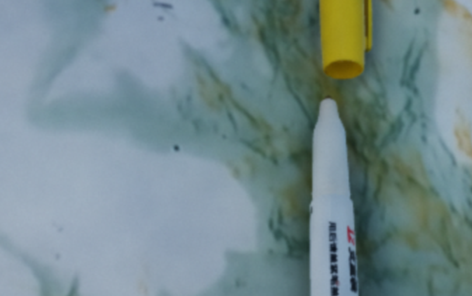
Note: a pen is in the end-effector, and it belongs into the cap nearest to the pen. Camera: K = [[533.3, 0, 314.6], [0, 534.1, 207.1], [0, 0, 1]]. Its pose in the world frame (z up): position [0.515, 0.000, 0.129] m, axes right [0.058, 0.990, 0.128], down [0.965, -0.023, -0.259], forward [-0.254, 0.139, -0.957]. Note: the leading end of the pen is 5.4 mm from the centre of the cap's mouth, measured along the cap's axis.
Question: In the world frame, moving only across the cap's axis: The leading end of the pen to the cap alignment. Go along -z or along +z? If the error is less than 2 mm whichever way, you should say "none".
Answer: +z
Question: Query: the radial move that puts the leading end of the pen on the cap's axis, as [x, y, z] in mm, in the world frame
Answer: [0.2, 3.5, 4.4]
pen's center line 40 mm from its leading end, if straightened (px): (331, 246)
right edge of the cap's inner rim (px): (361, 69)
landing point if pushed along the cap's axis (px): (327, 77)
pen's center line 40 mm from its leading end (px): (332, 232)
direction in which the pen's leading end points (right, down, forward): [-0.01, -0.87, 0.49]
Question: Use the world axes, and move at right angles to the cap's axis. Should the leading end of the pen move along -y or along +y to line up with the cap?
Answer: +y
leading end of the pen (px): (328, 96)
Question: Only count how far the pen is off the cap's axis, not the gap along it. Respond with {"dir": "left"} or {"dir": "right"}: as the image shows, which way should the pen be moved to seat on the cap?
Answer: {"dir": "right"}
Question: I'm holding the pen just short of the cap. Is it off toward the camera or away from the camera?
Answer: It's off away from the camera.
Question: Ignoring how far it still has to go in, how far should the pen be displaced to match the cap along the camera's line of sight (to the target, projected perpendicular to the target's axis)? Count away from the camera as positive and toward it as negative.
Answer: -3.7 mm
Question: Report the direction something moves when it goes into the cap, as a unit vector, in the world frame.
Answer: [-1.00, 0.04, 0.01]
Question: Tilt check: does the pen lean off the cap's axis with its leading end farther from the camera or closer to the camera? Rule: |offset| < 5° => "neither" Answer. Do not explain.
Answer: farther
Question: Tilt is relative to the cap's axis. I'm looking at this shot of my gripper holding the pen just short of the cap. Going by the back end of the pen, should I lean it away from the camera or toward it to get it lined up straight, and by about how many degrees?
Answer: Away from the camera, 15°
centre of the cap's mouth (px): (343, 69)
